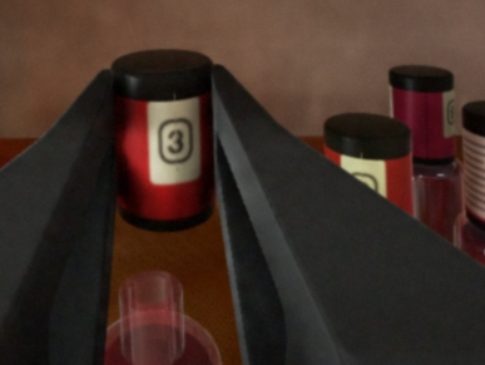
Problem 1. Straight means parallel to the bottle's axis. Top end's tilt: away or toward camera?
toward

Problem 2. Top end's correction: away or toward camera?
away

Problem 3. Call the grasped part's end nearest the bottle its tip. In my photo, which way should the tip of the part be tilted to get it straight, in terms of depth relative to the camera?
Toward the camera

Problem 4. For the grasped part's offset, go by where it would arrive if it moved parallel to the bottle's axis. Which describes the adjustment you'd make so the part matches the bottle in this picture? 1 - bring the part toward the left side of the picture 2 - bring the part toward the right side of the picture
1

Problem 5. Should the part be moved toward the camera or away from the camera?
toward the camera
